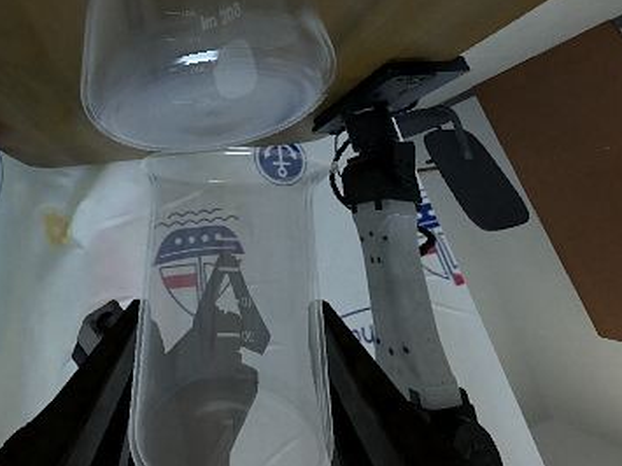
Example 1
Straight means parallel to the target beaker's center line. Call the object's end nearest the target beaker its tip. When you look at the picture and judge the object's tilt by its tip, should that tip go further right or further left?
The tip should go further left.
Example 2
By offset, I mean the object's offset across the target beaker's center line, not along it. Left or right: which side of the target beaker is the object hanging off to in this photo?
right
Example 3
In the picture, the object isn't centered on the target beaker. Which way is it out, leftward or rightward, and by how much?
Rightward, 4.4 mm
